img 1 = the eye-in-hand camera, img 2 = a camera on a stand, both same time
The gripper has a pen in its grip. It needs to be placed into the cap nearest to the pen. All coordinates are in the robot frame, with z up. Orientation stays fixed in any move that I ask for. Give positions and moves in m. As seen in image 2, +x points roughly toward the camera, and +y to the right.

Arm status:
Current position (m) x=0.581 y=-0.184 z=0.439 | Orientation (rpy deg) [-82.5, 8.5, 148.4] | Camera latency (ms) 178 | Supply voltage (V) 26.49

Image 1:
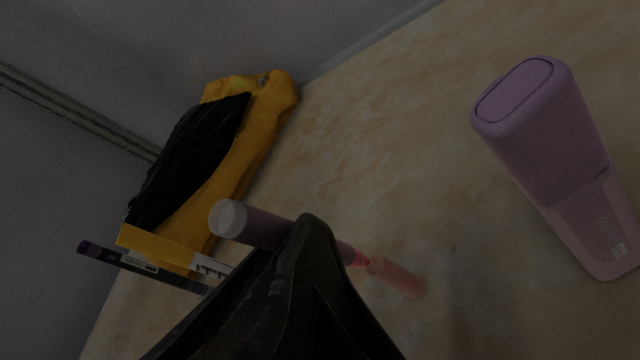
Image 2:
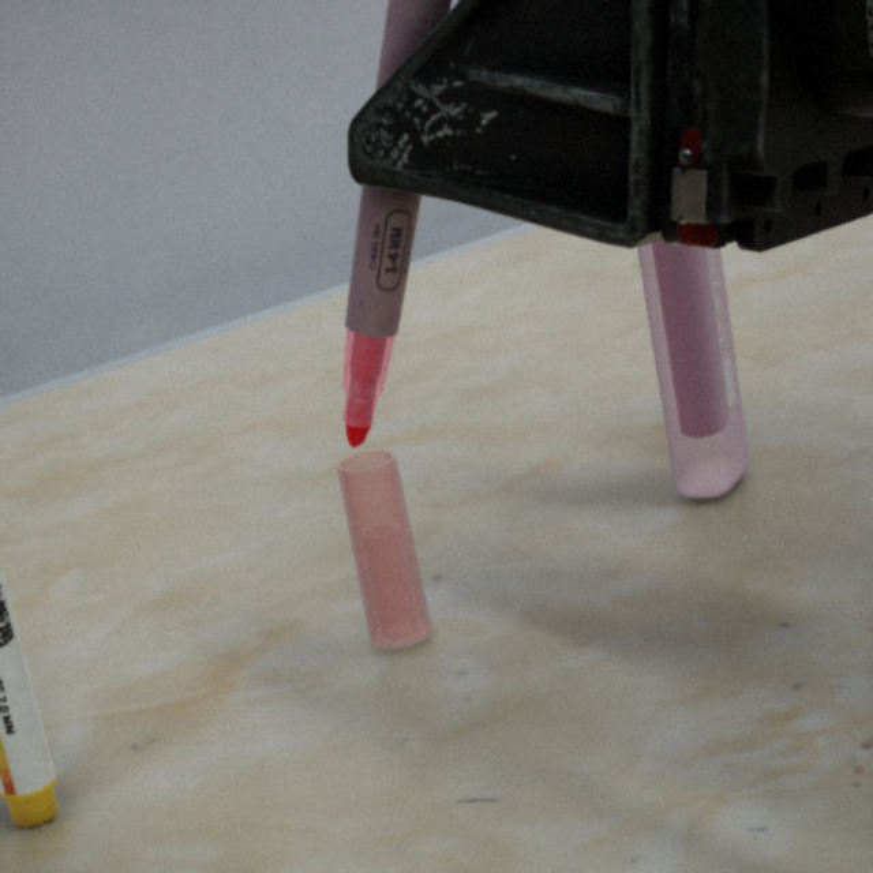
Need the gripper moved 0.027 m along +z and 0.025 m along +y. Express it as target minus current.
x=0.000 y=0.025 z=0.027
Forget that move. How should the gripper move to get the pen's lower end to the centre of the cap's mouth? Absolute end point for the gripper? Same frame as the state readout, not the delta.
x=0.580 y=-0.182 z=0.435
